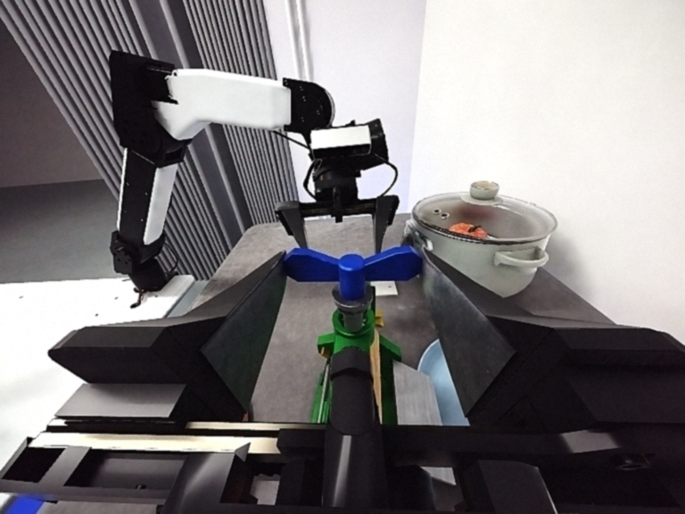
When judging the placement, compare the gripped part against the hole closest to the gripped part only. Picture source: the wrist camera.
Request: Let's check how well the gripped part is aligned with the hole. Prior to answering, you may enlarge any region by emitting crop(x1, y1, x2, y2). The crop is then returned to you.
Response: crop(290, 270, 420, 400)
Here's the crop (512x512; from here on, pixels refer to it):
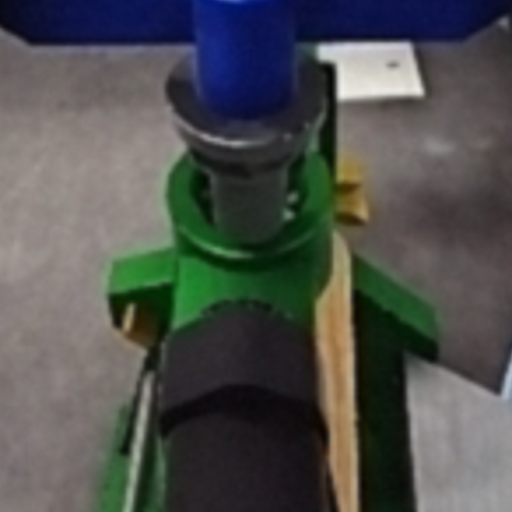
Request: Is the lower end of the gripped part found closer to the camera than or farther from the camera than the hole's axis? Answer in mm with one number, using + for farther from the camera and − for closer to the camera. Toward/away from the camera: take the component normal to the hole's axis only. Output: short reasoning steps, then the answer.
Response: Lower end at (249, 219), hole at (248, 185)
Gap along the axis ≈ 2.9 mm
Pushed straight in, it lands at (250, 230)
Its miss has a component of 45.8 px closer to the camera
Scale that way ≈ 4.59 px/mm
Offset = 45.8 / 4.59 = 10.0 mm
Final answer: -10.0
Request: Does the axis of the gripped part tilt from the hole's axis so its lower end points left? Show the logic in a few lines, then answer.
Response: Lower end at (249, 219)
30 mm back along its center line: (246, 85)
If it were straight, that would be at (240, 84)
The difference has a component of 5.6 px right
At about 6.72 px/mm, that's 5.6 / 6.72 = 0.8 mm
Its tail end leans asin(0.8 / 30) = 2° that way, so its lower end points left
Final answer: Yes
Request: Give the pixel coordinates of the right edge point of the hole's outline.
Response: (305, 181)
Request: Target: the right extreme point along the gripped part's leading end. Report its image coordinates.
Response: (285, 218)
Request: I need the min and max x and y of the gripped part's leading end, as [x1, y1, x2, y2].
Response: [213, 191, 285, 249]
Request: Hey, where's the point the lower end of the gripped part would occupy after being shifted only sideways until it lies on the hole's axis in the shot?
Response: (248, 173)
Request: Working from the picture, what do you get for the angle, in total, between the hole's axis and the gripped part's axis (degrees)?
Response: 2
